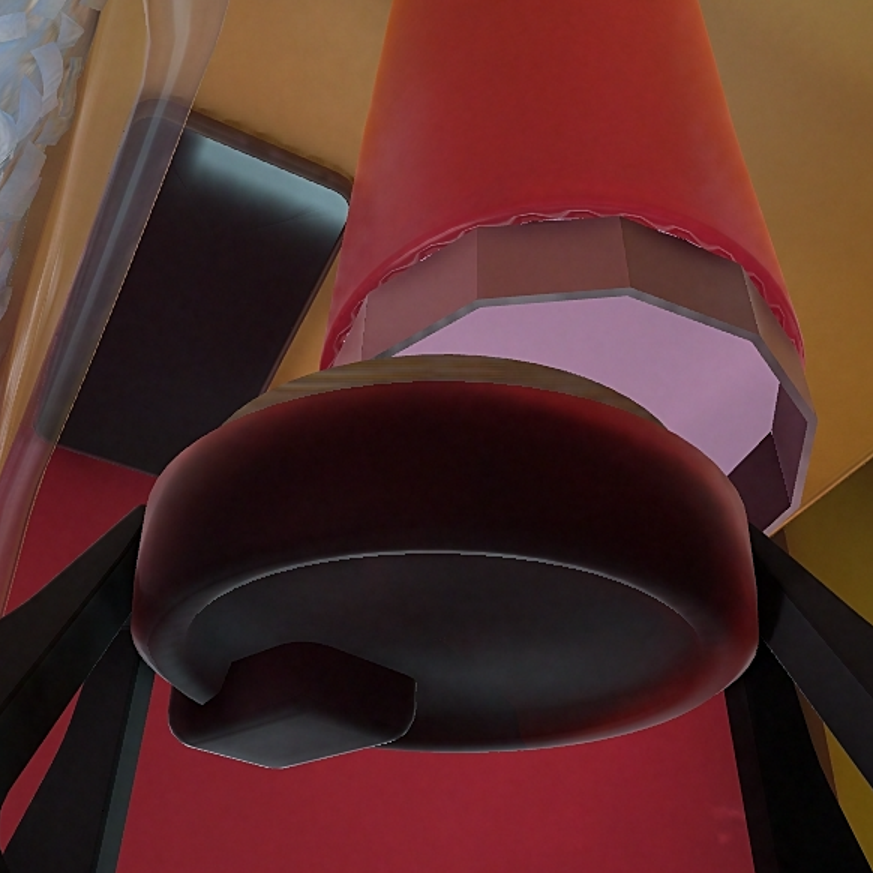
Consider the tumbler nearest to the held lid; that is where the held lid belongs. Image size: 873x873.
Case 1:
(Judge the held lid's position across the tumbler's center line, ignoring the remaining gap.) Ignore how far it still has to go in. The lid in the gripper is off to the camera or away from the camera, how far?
To the camera, 7.5 mm.
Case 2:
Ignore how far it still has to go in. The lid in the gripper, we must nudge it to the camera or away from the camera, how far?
Away from the camera, 7.5 mm.
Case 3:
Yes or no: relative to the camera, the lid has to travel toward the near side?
No
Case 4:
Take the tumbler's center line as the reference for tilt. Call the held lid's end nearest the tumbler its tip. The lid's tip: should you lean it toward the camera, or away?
away
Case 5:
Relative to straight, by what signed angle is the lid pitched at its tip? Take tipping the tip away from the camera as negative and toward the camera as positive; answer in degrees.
+11°
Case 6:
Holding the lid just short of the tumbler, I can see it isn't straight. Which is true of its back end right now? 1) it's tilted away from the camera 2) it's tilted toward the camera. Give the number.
1
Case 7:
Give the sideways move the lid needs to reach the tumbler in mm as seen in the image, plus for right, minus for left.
+18.2 mm
